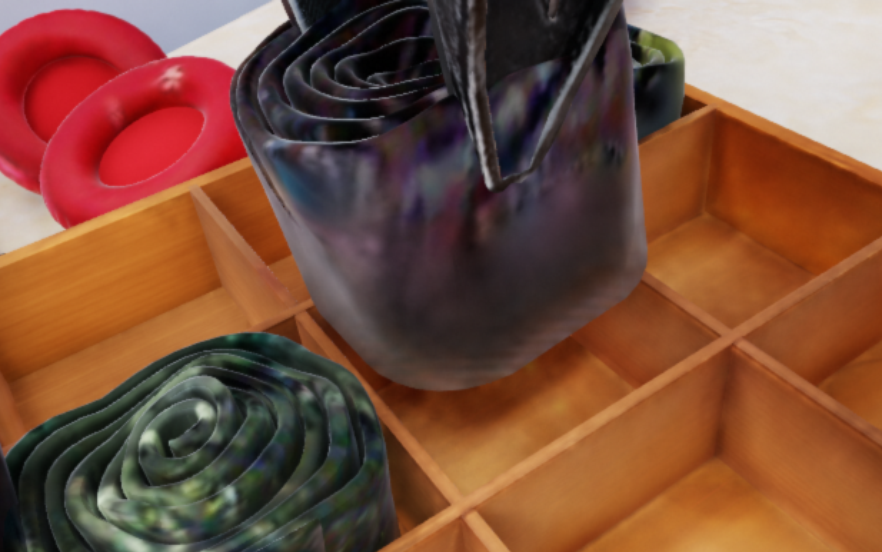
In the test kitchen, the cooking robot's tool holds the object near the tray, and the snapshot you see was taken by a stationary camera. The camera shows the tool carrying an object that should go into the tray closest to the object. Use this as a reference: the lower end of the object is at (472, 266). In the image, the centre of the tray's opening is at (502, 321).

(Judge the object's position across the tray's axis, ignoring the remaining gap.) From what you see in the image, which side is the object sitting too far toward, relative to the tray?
The left
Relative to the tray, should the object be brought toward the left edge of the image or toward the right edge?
It should be brought toward the right edge.
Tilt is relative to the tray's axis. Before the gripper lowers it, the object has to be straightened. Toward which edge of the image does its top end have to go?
Right
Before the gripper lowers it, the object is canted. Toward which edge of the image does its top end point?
Left
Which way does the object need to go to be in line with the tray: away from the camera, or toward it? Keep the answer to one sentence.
It needs to go toward the camera.
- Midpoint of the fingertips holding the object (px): (444, 103)
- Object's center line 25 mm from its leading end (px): (453, 192)
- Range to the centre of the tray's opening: 23.3 cm
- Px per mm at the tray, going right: 3.7
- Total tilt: 7.2°
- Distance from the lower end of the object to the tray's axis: 14.1 mm
